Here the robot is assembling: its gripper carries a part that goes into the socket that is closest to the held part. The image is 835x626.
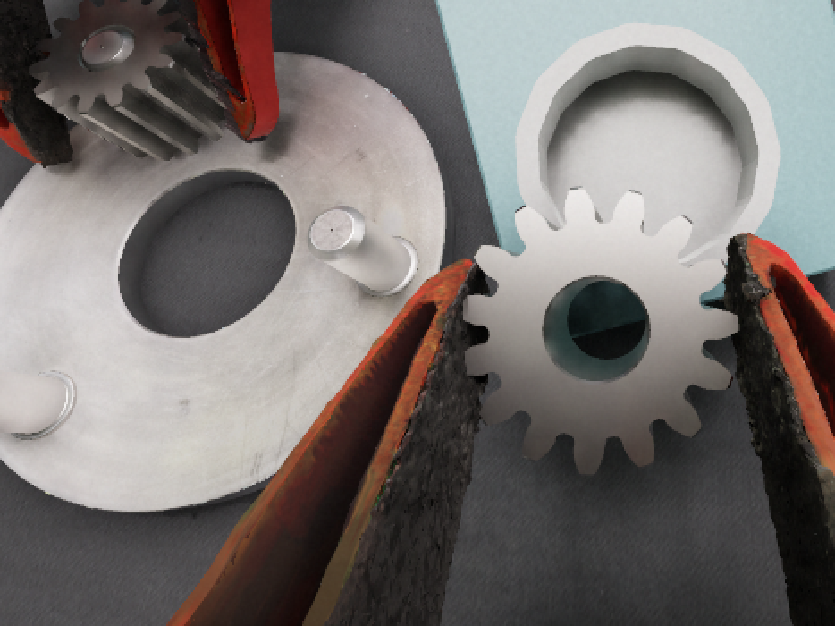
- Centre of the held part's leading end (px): [607, 319]
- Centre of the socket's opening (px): [649, 156]
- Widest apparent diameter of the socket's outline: 222 px
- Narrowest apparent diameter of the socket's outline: 218 px
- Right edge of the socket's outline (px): [759, 157]
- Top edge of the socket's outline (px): [649, 44]
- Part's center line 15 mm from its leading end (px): [601, 324]
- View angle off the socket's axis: 11 deg

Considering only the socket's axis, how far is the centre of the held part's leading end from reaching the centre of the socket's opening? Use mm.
Unclear from nearly end-on: roughly 5 to 17 mm. A look from the side would settle it.
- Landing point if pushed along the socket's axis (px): [607, 315]

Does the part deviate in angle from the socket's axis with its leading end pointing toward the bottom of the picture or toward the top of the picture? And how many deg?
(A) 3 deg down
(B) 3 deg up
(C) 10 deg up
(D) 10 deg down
A

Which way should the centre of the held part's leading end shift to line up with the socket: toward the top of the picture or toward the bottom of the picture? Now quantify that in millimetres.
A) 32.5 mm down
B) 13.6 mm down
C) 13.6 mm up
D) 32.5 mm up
D

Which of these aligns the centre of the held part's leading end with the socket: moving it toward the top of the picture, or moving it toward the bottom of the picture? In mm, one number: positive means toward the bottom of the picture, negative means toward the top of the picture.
-32.5

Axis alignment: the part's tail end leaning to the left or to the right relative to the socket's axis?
Left
